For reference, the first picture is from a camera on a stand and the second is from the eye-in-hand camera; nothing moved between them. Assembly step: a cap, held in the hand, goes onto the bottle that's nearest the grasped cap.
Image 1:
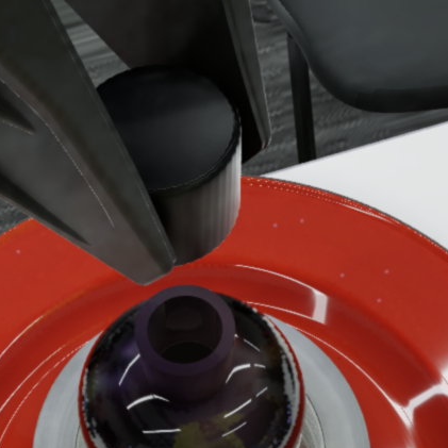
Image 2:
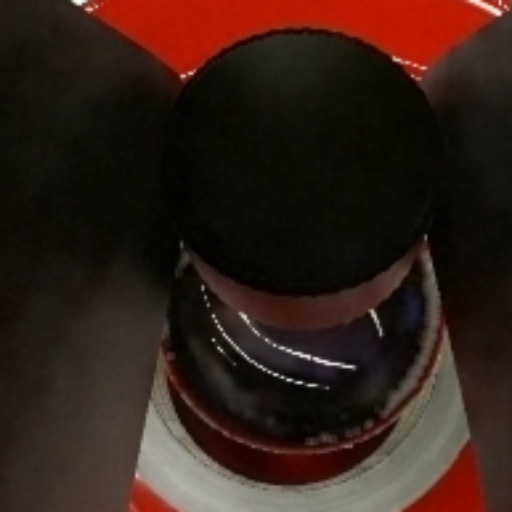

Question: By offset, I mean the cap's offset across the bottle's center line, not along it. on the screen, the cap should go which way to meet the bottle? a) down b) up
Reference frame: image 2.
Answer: b
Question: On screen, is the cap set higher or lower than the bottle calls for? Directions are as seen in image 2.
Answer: lower
